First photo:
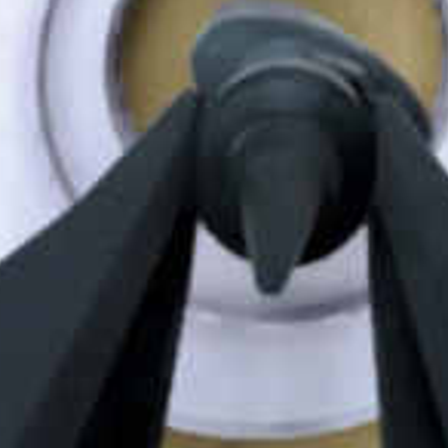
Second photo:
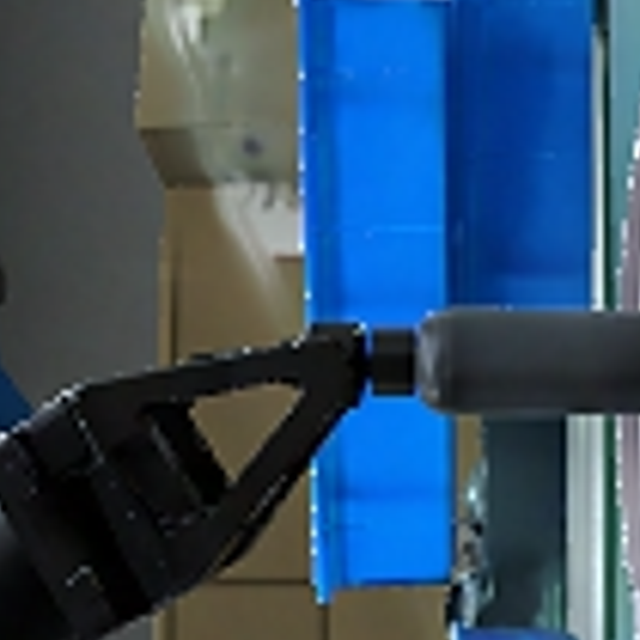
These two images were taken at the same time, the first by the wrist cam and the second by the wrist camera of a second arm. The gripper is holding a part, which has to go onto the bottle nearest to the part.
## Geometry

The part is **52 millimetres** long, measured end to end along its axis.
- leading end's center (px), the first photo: [286, 143]
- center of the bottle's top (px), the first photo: [327, 127]
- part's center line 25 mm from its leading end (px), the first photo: [281, 187]
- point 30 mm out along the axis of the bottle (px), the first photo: [358, 189]
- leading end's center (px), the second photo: [360, 365]
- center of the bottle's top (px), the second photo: [370, 360]
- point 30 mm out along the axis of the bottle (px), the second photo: [269, 361]
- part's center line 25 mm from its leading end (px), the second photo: [278, 362]
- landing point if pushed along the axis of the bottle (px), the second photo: [371, 365]
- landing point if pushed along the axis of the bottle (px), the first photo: [285, 137]
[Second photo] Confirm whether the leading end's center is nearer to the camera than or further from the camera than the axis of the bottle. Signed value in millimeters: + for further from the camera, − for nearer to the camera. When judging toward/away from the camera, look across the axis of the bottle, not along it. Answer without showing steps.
6.7
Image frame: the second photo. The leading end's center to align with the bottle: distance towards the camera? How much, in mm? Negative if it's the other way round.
6.7
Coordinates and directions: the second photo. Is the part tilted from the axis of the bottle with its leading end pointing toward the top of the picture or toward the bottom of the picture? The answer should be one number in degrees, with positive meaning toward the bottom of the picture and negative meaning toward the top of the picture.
3
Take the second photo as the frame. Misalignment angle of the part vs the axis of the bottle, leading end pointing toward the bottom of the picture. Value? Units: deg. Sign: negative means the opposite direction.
3
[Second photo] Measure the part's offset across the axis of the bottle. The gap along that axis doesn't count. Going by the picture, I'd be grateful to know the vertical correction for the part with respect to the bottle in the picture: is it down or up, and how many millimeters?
Up, 1.5 mm
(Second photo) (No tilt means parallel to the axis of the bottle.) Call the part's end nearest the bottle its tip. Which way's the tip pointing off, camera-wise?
Toward the camera.
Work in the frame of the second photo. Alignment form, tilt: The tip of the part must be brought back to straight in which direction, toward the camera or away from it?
The tip must be brought back 5° away from the camera.
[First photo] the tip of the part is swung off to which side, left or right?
right
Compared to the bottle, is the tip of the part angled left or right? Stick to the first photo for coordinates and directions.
Right.
